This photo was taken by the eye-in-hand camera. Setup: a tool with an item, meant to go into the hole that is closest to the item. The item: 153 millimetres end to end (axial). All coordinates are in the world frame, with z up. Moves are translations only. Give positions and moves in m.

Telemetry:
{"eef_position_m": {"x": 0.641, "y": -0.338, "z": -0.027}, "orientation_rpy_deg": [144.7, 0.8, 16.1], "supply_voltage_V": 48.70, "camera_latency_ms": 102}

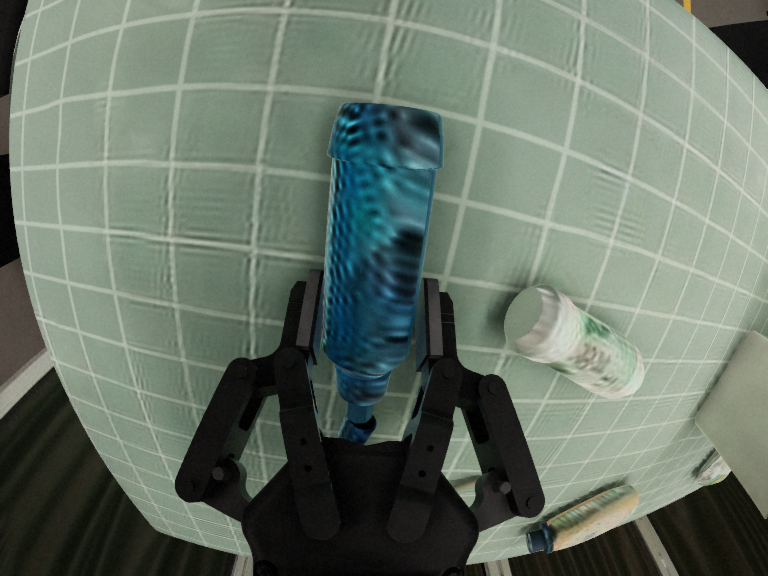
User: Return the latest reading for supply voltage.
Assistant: 48.70 V
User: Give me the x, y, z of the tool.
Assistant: {"x": 0.641, "y": -0.338, "z": -0.027}
